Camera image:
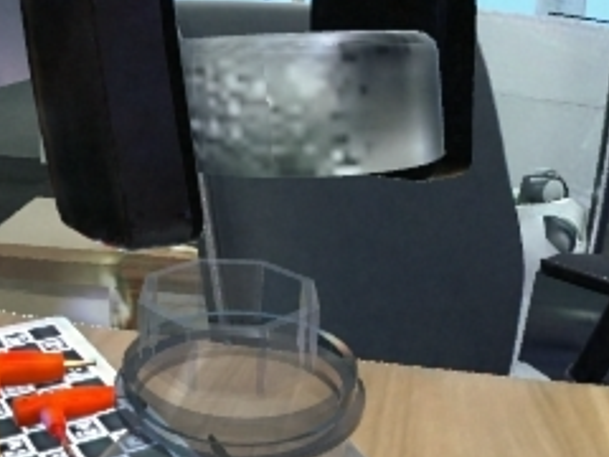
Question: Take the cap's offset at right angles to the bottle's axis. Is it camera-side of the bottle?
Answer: Yes.
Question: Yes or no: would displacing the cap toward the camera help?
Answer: No
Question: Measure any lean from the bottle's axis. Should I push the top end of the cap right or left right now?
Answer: Right
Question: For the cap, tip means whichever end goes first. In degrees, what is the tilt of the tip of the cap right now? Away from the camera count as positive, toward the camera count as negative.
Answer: -3°
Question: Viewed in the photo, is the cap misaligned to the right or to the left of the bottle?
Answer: Right
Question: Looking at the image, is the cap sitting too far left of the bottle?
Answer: No
